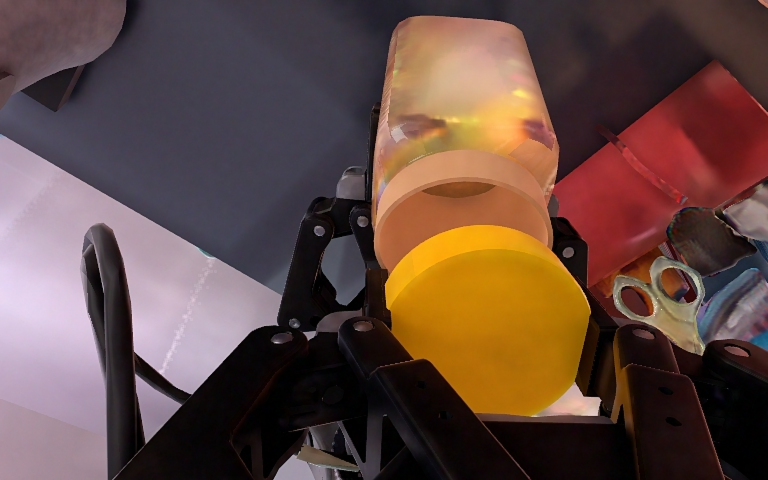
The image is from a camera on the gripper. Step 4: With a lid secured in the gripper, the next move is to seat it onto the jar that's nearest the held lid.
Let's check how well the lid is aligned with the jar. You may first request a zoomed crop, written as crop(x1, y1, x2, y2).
crop(260, 80, 660, 480)
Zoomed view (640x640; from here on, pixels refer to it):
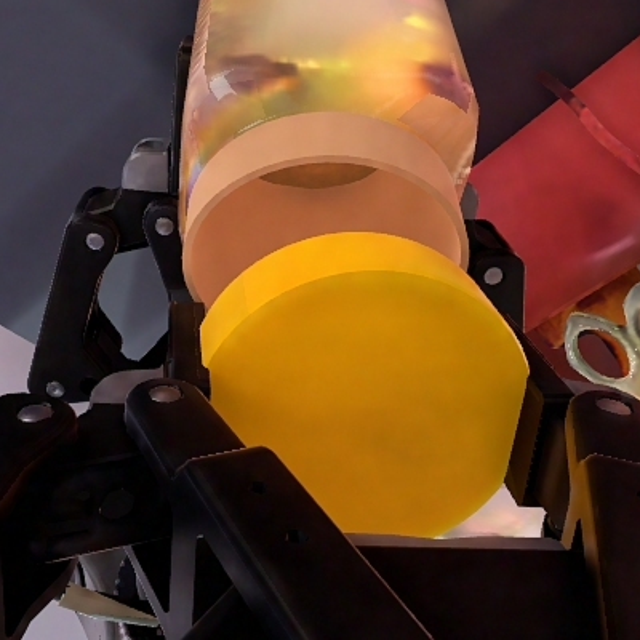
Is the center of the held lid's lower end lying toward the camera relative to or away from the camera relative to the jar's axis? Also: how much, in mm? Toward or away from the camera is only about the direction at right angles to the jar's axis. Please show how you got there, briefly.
Leading end at (345, 377), jar at (322, 269)
Gap along the axis ≈ 15.4 mm
Pushed straight on, it lands at (340, 316)
Its miss has a component of 48.7 px away from the camera
Scale that way ≈ 3.53 px/mm
Offset = 48.7 / 3.53 = 13.8 mm
Answer: 13.8 mm away
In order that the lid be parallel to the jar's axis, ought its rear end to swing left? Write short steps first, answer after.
Leading end at (345, 377)
10 mm back along its center line: (355, 407)
If it were straight, that would be at (348, 422)
The difference has a component of 7.6 px right
At about 5.72 px/mm, that's 7.6 / 5.72 = 1.3 mm
Its rear end leans asin(1.3 / 10) = 7° that way, so its leading end points left
Answer: yes
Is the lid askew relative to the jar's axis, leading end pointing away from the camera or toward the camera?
away
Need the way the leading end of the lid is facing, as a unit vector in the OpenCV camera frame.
[-0.01, -0.39, 0.92]
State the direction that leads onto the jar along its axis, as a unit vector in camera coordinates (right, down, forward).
[0.07, -0.69, 0.72]
